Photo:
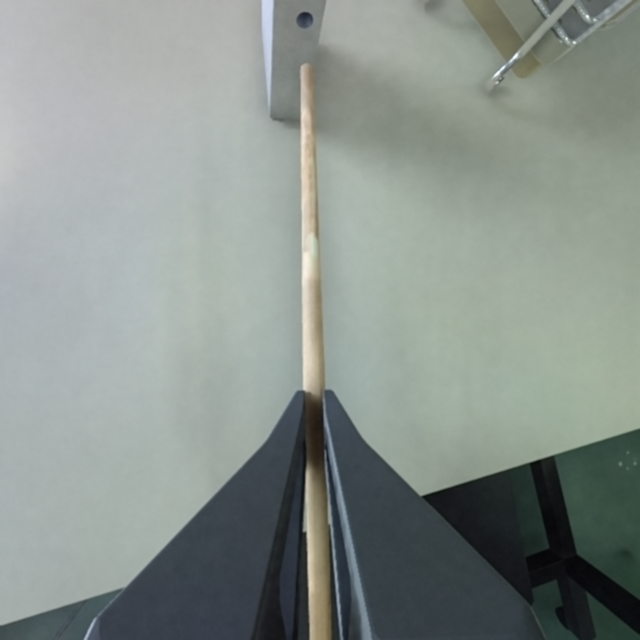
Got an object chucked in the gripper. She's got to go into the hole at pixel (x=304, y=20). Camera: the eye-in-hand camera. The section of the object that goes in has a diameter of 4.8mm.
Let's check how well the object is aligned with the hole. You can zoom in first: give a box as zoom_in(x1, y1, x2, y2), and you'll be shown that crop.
zoom_in(230, 0, 390, 160)
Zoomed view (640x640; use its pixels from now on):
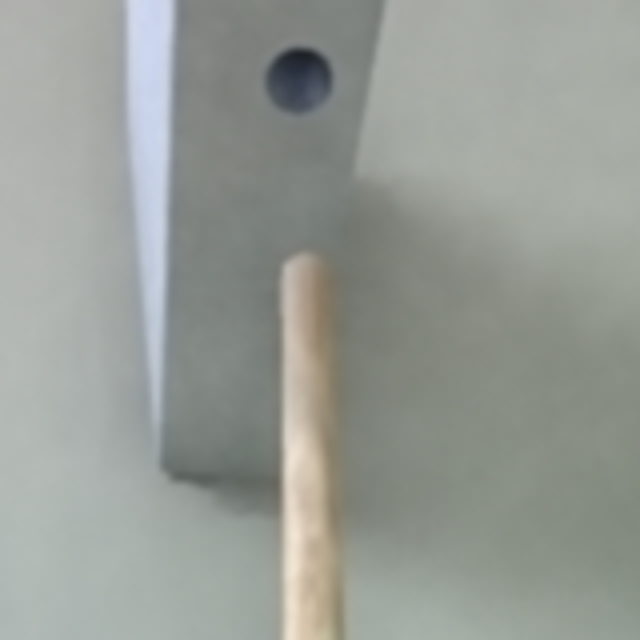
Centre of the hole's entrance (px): (299, 81)
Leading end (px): (307, 271)
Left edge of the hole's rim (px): (264, 85)
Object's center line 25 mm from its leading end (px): (314, 554)
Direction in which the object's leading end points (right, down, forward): [-0.03, -1.00, 0.00]
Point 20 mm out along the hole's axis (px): (320, 322)
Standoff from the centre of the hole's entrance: 8 mm
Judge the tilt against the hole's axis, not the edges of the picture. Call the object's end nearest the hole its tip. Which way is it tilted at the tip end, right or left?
right
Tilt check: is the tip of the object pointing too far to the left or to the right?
right
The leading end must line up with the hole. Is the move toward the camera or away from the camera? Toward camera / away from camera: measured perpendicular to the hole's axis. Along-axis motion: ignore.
Toward
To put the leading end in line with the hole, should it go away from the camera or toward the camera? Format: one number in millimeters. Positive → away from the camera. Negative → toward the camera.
-9
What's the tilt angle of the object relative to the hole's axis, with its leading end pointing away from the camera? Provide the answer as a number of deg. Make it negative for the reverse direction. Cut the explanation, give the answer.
-1
